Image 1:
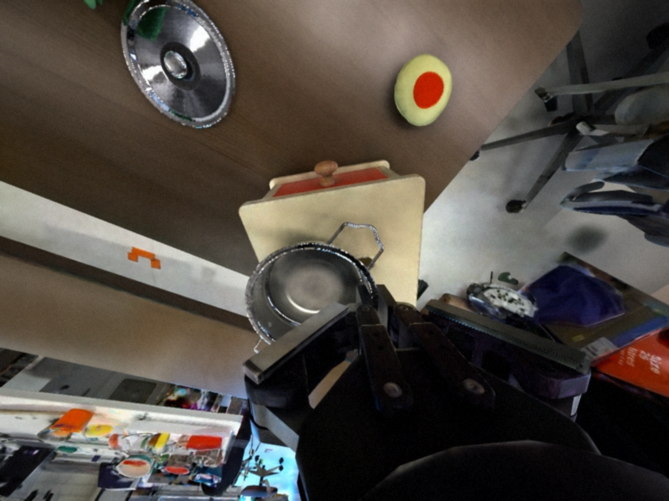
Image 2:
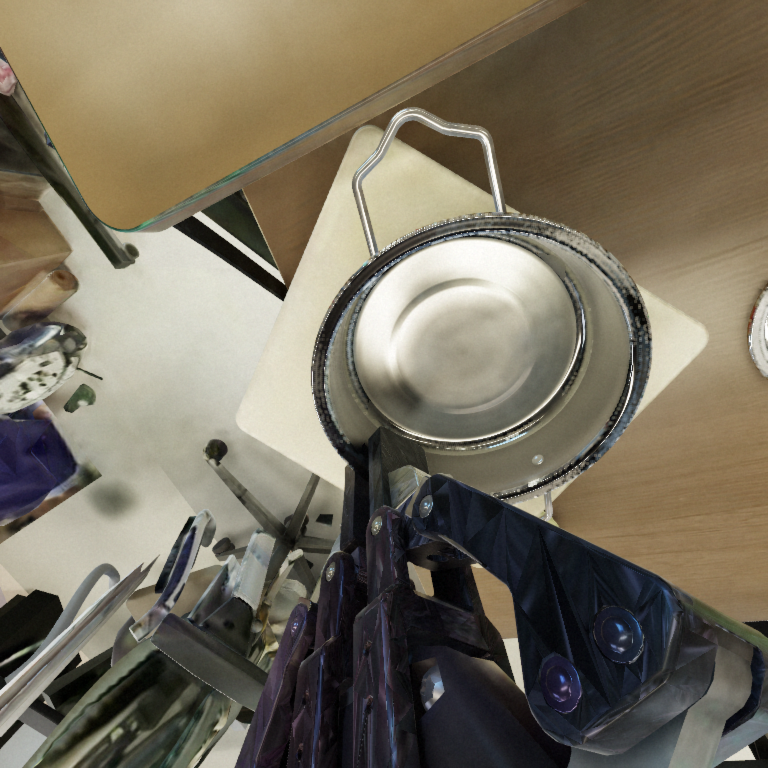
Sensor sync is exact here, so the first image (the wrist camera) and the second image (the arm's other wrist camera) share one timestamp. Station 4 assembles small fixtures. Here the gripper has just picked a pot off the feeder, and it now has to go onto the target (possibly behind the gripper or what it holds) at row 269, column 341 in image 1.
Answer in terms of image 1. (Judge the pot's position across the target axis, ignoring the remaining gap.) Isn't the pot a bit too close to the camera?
No

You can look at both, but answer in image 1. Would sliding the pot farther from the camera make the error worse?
Yes

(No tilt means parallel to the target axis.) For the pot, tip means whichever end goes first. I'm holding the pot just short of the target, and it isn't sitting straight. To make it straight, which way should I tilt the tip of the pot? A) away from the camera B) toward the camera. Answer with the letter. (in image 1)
B

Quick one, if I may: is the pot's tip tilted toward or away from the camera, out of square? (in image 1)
Away

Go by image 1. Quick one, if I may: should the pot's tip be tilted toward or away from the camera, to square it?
Toward

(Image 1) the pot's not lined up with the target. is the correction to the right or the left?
to the right

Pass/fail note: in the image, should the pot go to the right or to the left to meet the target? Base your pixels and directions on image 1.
To the right

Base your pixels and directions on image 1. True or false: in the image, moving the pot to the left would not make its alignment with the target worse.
False
